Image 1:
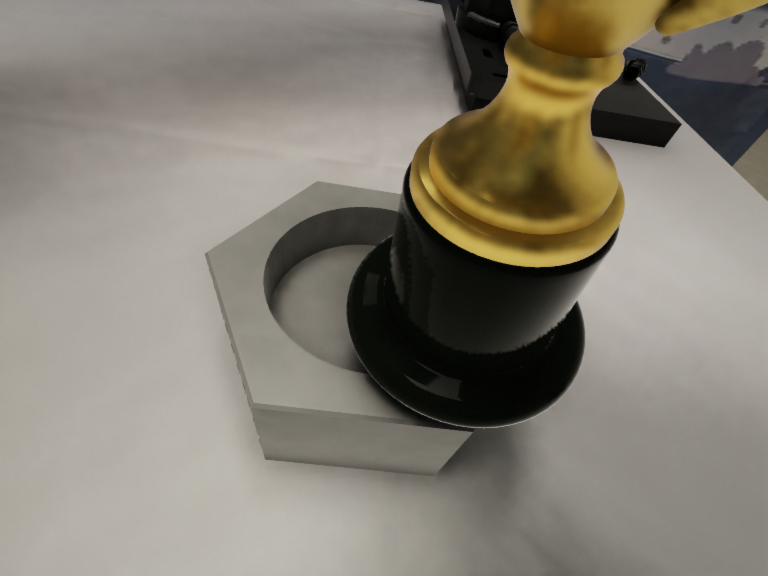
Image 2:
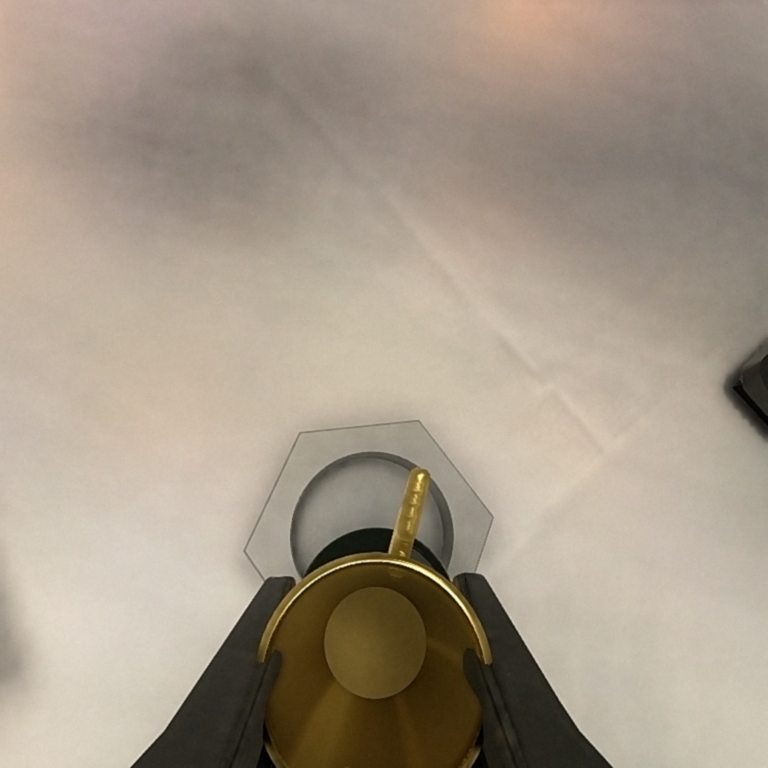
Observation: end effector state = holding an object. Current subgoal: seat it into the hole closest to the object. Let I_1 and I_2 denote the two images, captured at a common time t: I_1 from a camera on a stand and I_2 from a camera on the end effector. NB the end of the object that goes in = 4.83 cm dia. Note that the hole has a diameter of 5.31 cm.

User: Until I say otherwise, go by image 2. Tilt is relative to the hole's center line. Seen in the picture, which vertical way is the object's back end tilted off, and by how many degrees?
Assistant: Up, 2°
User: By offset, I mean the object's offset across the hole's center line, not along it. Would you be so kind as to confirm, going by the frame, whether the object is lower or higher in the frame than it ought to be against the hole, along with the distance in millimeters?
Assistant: Lower, 22.5 mm
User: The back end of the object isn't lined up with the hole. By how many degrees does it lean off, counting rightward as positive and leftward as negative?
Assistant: -7°
